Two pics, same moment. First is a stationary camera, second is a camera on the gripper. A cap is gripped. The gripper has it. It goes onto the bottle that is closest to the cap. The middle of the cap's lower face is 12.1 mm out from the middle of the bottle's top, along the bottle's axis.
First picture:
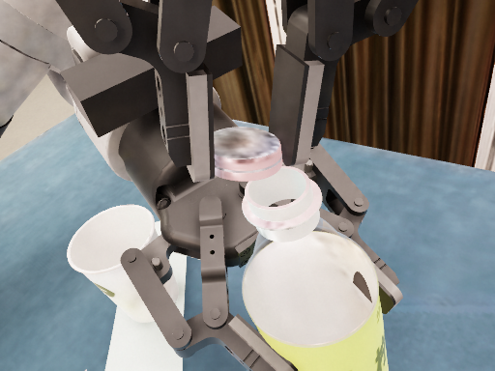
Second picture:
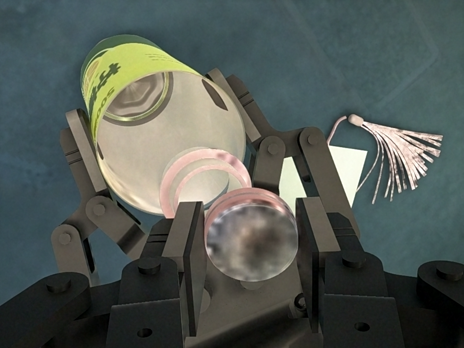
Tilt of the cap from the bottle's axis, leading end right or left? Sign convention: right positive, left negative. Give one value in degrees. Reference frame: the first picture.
-14.2
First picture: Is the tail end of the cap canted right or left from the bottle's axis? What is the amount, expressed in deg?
14.2 degrees right
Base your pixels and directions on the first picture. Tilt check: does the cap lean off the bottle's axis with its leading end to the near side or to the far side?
near side
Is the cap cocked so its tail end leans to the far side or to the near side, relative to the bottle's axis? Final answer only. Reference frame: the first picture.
far side
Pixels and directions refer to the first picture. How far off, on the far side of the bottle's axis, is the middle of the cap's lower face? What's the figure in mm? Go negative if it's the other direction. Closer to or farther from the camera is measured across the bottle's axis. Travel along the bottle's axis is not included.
3.6
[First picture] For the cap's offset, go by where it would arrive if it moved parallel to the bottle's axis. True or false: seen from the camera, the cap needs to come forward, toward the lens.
True
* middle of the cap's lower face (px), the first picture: (243, 161)
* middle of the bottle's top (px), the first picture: (276, 186)
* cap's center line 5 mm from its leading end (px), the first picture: (243, 149)
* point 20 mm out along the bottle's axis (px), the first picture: (267, 142)
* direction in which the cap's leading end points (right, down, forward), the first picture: [-0.02, 0.85, 0.52]
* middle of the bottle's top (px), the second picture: (212, 201)
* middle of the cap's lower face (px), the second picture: (249, 229)
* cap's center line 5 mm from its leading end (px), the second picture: (250, 237)
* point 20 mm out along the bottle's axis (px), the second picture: (227, 227)
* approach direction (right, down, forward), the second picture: [-0.24, -0.31, 0.92]
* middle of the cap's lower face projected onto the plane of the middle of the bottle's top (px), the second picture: (239, 214)
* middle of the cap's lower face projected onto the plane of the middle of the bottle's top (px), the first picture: (250, 186)
